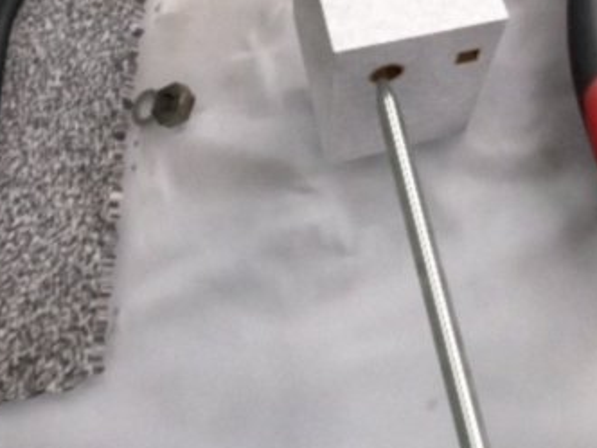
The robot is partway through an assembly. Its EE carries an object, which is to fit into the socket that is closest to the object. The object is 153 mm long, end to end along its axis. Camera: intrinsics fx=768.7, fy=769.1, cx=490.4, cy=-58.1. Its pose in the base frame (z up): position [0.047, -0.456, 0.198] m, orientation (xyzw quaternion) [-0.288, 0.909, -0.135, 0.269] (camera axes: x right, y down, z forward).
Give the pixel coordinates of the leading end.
[381, 81]

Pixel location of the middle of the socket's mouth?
[386, 73]

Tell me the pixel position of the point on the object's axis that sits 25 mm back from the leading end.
[408, 185]

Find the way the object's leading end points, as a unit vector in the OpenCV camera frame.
[-0.30, -0.73, 0.61]

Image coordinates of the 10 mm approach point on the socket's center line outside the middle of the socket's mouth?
[398, 113]

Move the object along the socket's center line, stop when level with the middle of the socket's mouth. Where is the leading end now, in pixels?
[378, 70]

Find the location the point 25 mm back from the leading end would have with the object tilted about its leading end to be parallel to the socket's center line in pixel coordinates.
[411, 187]

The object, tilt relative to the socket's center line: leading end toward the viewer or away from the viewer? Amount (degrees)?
Away, 5°

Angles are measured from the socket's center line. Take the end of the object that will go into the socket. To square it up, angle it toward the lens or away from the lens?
Toward the lens

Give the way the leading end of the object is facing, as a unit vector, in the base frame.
[0.88, -0.46, -0.08]

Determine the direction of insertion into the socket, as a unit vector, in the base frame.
[0.88, -0.47, 0.00]

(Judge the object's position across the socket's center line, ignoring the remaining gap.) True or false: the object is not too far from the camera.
True

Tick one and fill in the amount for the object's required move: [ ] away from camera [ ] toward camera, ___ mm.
Away from camera, 2.6 mm

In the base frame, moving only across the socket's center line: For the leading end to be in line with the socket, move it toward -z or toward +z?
-z

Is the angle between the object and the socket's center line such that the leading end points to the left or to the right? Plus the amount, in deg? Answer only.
Right, 1°

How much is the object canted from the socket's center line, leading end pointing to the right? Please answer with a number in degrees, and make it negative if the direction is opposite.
+1

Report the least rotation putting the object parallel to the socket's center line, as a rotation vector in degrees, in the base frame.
[-2, -4, -1]
